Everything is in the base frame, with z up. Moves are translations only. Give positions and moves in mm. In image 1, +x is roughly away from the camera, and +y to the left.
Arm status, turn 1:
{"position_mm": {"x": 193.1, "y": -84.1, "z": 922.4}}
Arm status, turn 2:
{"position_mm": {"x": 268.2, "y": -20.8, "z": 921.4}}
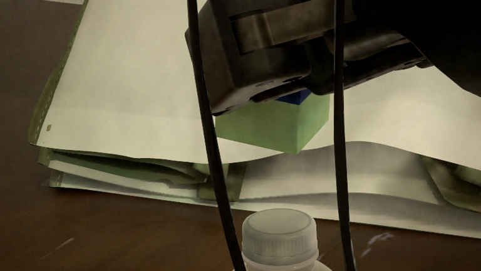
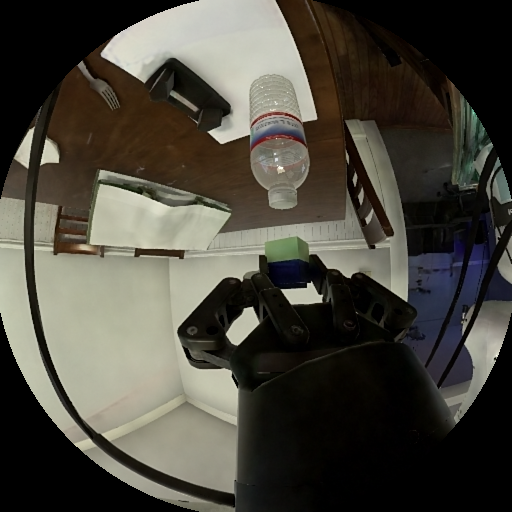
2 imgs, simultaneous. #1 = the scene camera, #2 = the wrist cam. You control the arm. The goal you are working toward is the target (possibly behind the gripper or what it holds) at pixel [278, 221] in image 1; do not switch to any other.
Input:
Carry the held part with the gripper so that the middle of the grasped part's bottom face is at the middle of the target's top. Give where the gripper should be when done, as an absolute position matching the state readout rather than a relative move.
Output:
{"x": 270.0, "y": -21.9, "z": 884.0}
